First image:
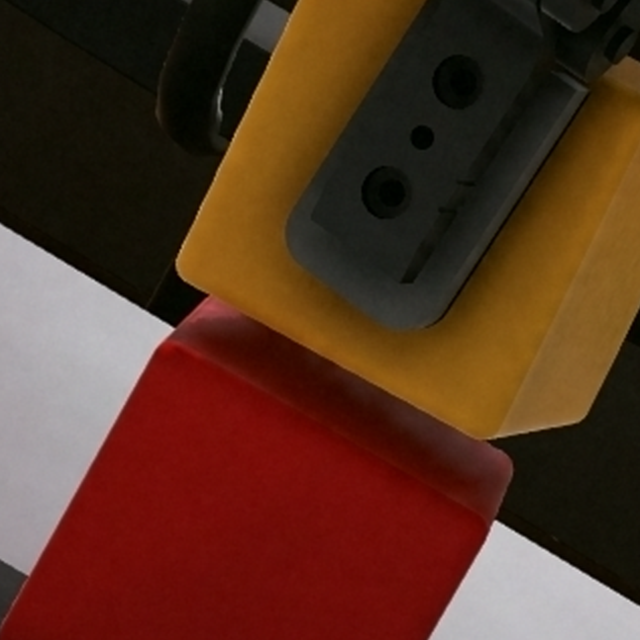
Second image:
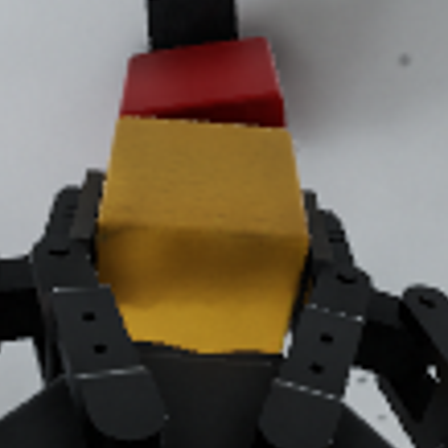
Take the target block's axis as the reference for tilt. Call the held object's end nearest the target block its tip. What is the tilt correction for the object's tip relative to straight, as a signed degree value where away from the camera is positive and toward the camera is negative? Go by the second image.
+4°

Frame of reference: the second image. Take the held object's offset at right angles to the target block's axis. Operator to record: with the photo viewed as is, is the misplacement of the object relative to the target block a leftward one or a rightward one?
Leftward

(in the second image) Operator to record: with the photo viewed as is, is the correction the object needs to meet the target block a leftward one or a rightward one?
Rightward

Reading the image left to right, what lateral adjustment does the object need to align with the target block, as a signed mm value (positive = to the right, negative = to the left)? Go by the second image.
+4.0 mm

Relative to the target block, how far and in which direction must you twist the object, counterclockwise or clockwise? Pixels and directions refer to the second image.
Twist it 13° counterclockwise.
